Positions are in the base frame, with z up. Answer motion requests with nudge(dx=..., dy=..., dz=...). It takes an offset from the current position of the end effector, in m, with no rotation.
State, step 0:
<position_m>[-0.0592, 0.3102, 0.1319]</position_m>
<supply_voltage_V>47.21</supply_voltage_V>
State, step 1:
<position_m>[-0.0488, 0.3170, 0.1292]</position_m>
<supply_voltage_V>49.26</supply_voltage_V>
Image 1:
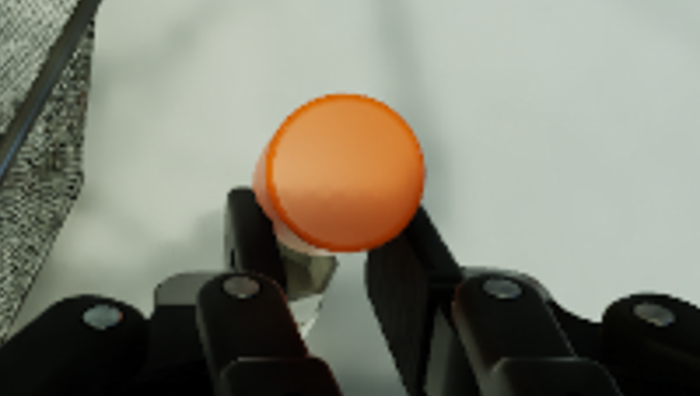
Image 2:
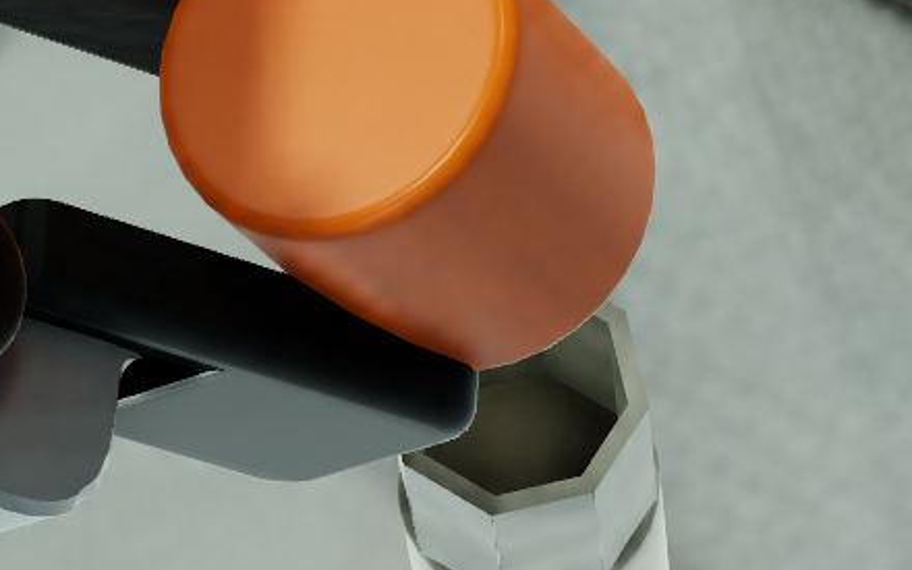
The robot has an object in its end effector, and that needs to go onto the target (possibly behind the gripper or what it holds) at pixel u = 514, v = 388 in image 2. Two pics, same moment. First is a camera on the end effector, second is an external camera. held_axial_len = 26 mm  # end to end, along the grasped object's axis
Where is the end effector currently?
[-0.0488, 0.3170, 0.1292]
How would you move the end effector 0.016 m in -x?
nudge(dx=-0.0160, dy=0.0000, dz=0.0000)
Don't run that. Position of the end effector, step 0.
[-0.0592, 0.3102, 0.1319]
